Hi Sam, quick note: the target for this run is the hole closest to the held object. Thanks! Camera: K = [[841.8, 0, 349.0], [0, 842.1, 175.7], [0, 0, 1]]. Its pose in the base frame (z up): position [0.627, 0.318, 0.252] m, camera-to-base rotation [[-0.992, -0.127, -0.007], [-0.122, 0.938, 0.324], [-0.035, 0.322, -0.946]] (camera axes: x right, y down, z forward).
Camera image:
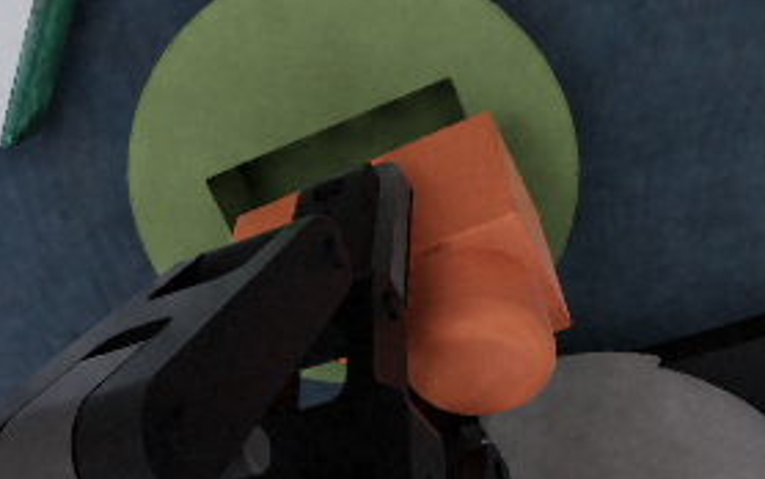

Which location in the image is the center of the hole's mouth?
(351, 189)
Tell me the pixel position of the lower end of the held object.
(385, 215)
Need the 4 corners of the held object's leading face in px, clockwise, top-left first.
(234, 216), (487, 108), (538, 213), (299, 306)
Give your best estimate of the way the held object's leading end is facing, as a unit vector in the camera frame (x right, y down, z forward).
[0.01, -0.55, 0.84]
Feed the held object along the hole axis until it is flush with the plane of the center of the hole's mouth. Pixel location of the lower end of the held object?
(385, 194)
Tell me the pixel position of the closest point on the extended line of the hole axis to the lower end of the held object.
(349, 209)
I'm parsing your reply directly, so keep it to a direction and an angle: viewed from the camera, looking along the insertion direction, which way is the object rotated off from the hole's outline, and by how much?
counterclockwise 3°
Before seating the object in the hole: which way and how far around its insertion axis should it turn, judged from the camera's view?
clockwise 3°
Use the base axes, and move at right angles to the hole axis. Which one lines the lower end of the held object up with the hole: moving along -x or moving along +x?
+x
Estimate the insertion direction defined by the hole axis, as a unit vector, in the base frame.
[0.00, 0.00, -1.00]
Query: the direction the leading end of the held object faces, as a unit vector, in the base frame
[0.05, -0.24, -0.97]
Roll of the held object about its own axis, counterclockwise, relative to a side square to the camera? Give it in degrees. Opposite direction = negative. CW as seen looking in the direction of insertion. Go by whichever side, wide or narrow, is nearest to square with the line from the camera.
24
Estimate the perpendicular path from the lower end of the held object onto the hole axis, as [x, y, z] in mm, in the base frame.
[8.6, -0.3, 0.0]
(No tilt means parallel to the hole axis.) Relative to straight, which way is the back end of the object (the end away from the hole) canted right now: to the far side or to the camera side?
Far side
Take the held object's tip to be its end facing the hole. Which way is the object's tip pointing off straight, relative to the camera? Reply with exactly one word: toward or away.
toward
